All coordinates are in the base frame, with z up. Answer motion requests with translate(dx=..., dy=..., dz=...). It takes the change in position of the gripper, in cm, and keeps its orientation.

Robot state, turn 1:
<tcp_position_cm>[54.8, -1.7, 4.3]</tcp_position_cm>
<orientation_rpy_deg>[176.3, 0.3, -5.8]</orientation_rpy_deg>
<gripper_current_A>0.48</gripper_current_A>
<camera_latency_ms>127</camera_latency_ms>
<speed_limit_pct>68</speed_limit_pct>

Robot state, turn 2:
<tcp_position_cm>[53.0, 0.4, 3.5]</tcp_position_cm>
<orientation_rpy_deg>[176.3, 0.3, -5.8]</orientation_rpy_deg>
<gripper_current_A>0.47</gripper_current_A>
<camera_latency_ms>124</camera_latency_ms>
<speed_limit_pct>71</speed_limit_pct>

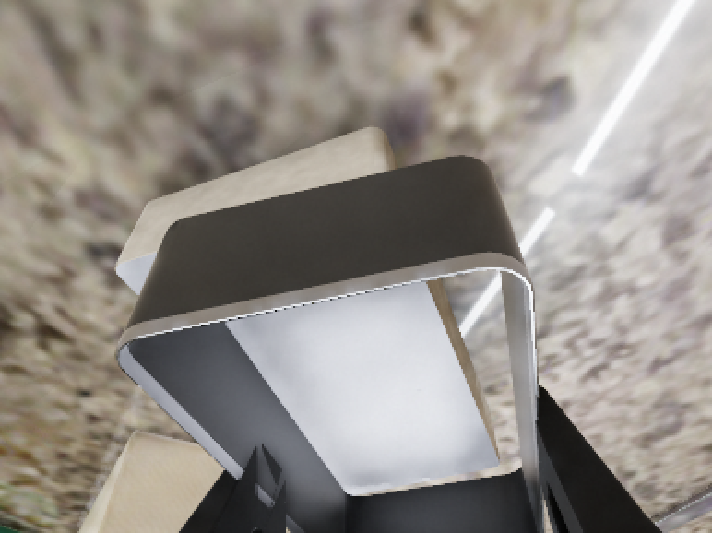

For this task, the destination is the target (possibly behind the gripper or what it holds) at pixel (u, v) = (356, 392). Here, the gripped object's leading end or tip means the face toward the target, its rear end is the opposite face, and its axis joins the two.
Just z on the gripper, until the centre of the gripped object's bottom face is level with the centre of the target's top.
translate(dx=0.0, dy=0.0, dz=-0.3)

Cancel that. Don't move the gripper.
translate(dx=0.0, dy=0.0, dz=0.0)
